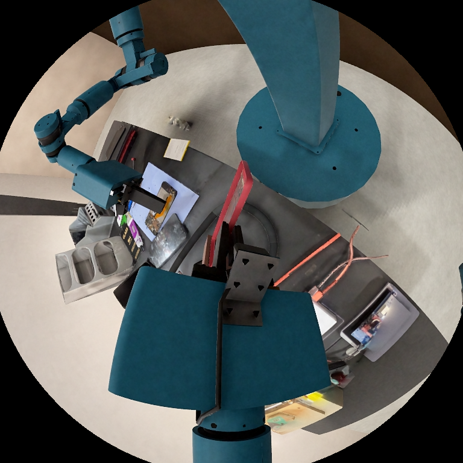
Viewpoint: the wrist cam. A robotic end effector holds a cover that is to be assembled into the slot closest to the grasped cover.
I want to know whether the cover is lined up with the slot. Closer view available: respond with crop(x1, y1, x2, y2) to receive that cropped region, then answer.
crop(110, 140, 310, 340)
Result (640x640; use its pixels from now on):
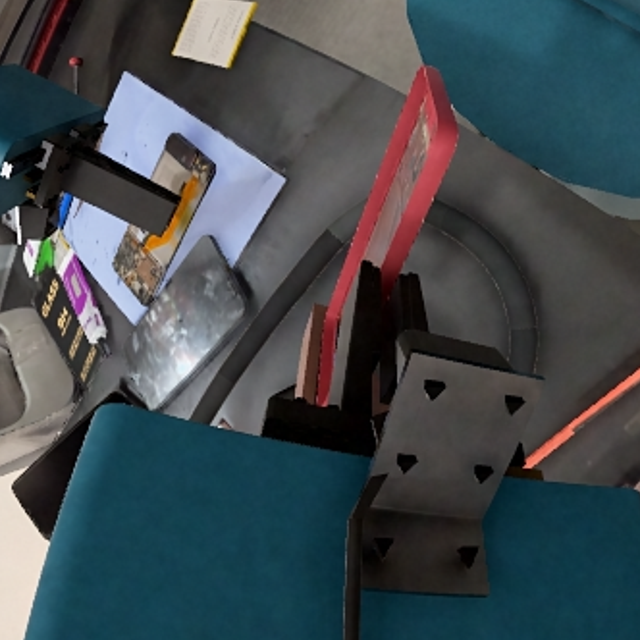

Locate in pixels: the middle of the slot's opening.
(326, 390)

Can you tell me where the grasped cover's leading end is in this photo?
(326, 369)

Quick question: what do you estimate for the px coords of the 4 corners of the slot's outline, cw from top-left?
(322, 335), (339, 339), (330, 454), (310, 450)

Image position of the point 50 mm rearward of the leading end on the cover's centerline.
(354, 299)

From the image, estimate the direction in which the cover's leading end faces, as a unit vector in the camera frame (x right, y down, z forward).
[-0.33, 0.72, 0.61]

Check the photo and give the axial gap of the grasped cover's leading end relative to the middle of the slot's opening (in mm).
10.4 mm

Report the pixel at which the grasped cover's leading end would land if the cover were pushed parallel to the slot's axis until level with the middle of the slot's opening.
(321, 382)

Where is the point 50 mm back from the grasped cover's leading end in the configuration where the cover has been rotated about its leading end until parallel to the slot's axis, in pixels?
(352, 300)

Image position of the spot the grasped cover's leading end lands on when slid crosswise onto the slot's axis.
(330, 378)

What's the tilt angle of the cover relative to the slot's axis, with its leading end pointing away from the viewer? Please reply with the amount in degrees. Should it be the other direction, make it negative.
-1

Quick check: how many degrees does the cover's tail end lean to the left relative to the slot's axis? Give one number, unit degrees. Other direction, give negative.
-1

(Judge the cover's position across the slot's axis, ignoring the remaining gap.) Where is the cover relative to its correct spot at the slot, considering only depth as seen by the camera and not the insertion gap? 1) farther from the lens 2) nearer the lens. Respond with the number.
1

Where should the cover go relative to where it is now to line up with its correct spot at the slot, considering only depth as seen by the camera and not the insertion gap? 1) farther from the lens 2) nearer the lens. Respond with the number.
2
